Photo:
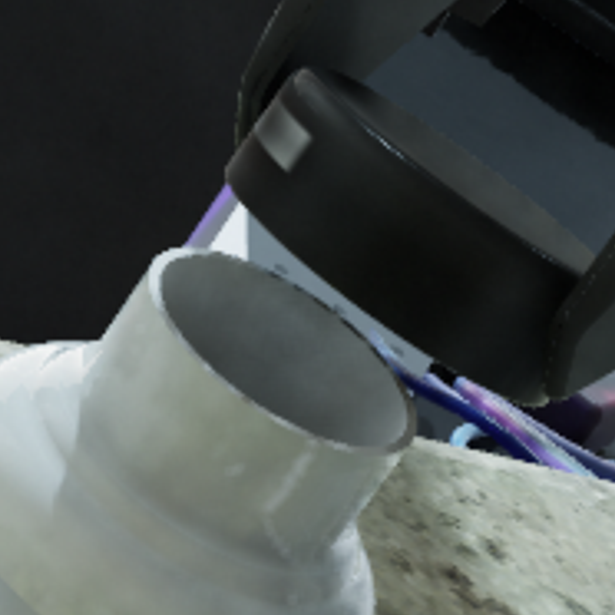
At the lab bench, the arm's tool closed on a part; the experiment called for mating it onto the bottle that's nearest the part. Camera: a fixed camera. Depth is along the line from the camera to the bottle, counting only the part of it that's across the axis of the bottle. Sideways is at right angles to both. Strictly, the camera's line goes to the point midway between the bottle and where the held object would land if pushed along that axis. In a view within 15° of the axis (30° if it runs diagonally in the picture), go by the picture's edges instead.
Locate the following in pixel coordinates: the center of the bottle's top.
[284, 348]

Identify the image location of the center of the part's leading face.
[383, 287]

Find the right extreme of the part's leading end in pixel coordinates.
[544, 406]

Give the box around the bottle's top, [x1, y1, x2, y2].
[149, 247, 417, 456]

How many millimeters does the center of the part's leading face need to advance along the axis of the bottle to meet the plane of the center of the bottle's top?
8.0 mm

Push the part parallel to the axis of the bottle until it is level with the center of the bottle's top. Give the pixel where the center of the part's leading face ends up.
[341, 346]

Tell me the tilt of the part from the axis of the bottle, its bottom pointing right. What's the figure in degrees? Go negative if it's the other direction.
-1

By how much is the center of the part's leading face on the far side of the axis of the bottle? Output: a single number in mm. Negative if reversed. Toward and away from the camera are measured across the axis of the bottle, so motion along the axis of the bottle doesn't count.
8.8

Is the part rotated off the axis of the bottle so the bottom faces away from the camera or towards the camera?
Towards

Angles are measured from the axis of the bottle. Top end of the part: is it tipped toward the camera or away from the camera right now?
away

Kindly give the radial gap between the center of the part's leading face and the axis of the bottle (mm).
10.0 mm

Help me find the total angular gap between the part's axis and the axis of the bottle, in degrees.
13°
